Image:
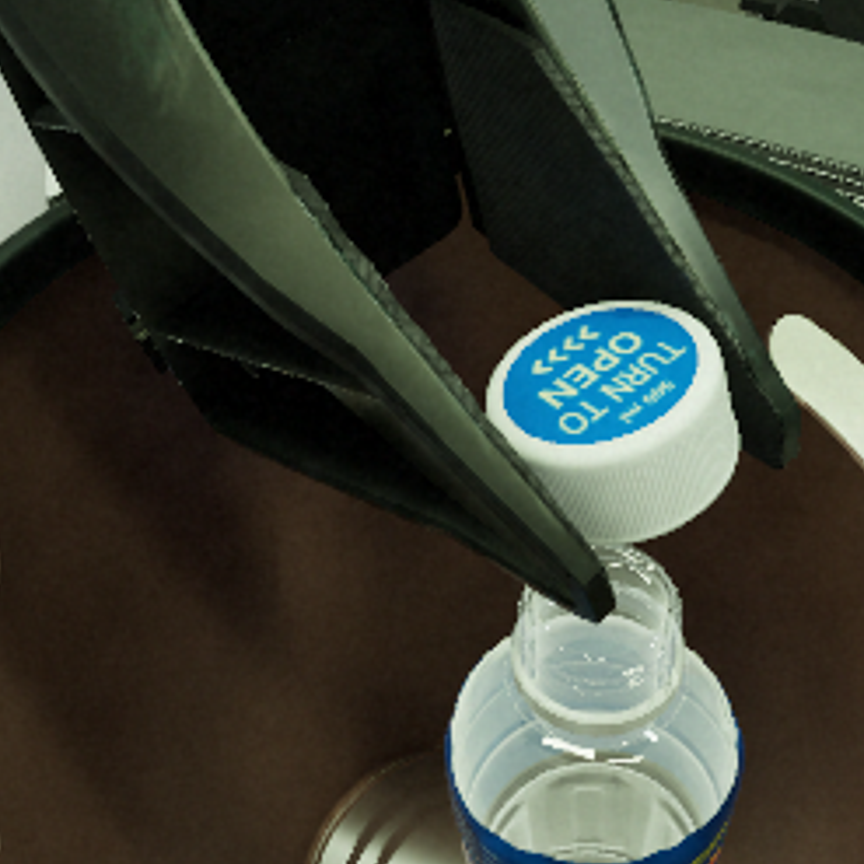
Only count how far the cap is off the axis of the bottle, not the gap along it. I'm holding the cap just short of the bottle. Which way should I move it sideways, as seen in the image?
Left.
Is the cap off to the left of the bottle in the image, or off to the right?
It's off to the right.
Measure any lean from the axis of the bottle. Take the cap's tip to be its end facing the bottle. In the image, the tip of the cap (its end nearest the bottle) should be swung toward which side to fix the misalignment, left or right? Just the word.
left
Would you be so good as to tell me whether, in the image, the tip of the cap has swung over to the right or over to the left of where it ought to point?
It has swung 17° over to the right.
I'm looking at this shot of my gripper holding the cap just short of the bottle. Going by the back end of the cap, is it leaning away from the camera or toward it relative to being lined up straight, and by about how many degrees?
Toward the camera, 4°
